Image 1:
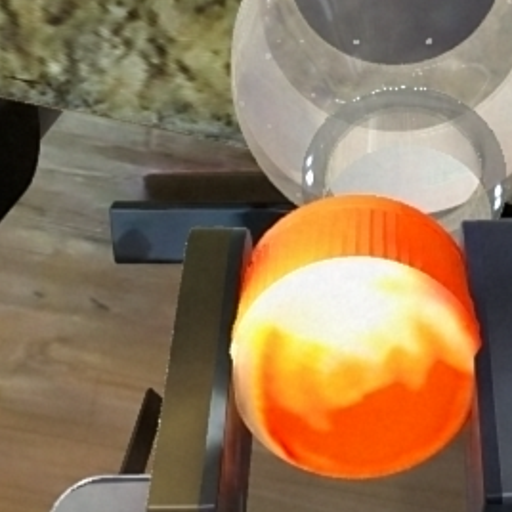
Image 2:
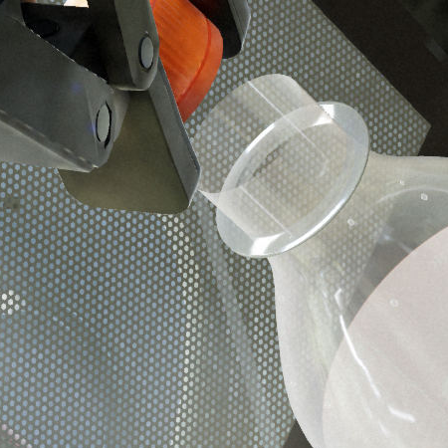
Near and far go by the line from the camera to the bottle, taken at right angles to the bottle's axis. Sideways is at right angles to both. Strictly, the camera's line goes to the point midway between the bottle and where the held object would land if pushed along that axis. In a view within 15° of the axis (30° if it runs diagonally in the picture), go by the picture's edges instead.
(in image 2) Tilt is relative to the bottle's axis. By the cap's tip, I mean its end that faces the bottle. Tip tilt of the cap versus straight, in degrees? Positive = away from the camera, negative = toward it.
-3°
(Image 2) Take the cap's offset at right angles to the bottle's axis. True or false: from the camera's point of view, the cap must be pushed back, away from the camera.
True
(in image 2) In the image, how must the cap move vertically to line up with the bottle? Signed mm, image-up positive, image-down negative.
+5.1 mm
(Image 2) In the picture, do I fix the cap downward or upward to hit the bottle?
Fix it upward in the picture.
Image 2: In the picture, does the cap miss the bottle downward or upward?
It misses downward in the picture.
